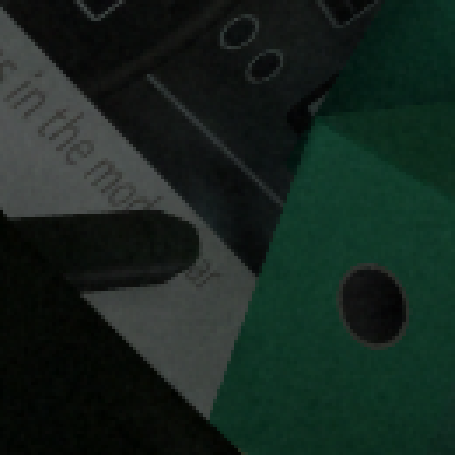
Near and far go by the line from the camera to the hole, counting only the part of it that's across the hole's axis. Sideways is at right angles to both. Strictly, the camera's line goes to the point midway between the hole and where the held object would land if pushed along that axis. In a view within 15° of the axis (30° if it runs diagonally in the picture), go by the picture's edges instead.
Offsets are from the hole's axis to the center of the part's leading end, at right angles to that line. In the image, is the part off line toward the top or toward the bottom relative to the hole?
Toward the top
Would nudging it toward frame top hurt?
Yes
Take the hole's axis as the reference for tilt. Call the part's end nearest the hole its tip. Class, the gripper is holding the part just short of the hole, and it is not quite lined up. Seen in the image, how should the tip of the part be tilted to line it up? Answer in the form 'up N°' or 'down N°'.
up 3.9°
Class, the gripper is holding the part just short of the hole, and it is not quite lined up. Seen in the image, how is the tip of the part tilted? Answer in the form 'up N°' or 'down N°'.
down 3.9°
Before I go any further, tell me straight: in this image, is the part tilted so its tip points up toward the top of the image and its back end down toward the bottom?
No
